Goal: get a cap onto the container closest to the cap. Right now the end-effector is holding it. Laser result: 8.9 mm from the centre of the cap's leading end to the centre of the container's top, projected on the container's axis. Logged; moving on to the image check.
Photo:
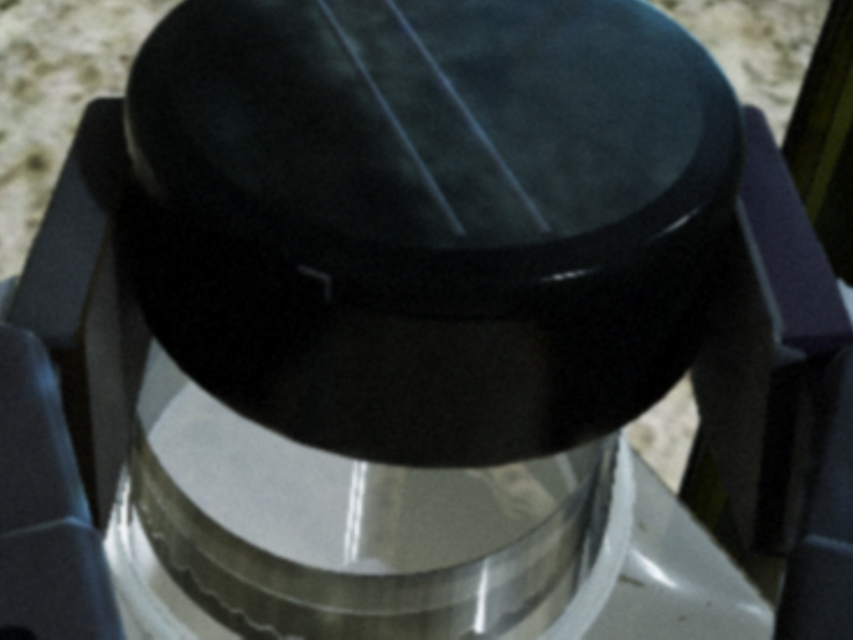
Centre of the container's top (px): x=372, y=350
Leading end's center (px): x=421, y=248
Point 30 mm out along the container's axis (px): x=390, y=125
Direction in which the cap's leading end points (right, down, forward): [-0.05, 0.87, 0.49]
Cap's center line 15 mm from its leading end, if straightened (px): x=433, y=136
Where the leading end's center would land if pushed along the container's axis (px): x=414, y=309
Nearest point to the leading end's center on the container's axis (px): x=377, y=289
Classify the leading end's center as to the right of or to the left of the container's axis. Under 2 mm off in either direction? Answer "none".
Right
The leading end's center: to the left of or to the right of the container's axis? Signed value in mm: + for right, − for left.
3.7
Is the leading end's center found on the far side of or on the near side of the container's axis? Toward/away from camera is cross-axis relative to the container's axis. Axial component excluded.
Far side
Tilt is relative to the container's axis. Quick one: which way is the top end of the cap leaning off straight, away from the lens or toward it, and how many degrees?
Away from the lens, 9°
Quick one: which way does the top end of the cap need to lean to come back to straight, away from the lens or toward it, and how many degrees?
Toward the lens, 9°
